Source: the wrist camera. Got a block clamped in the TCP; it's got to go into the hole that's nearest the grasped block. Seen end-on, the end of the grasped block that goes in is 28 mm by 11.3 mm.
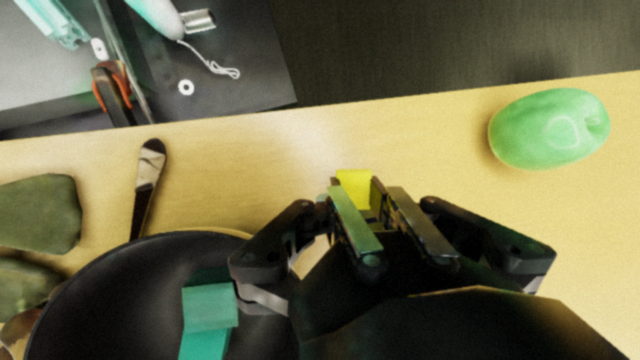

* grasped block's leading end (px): [352, 207]
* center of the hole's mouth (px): [373, 220]
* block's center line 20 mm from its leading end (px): [352, 184]
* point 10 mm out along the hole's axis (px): [372, 208]
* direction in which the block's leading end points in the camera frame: [0.01, 0.98, 0.20]
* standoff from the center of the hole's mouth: 13.5 mm
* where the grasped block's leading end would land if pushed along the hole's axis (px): [354, 223]
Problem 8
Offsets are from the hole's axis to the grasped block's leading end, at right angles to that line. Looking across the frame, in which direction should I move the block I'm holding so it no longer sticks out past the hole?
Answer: To the right.
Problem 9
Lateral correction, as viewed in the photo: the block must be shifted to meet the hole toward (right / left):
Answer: Right
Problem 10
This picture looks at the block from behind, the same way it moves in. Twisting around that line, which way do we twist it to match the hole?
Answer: Counterclockwise.
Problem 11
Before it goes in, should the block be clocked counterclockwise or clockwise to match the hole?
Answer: counterclockwise
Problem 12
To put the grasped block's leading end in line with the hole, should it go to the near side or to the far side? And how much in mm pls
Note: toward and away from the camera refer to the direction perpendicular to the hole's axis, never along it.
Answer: Can't tell exactly from this view: somewhere between 1.0 mm to the near side and 11.0 mm to the far side. A closer look or another angle would help.
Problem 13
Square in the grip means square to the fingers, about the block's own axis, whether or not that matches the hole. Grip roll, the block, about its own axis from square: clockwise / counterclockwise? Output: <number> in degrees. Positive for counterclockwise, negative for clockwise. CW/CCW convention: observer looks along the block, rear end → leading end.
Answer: -5
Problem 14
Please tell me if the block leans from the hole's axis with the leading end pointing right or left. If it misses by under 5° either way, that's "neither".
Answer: left
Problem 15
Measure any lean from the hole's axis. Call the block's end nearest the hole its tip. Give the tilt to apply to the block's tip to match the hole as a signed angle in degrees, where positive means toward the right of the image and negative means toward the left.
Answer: +9°
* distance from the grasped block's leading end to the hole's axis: 16.6 mm
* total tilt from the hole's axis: 10°
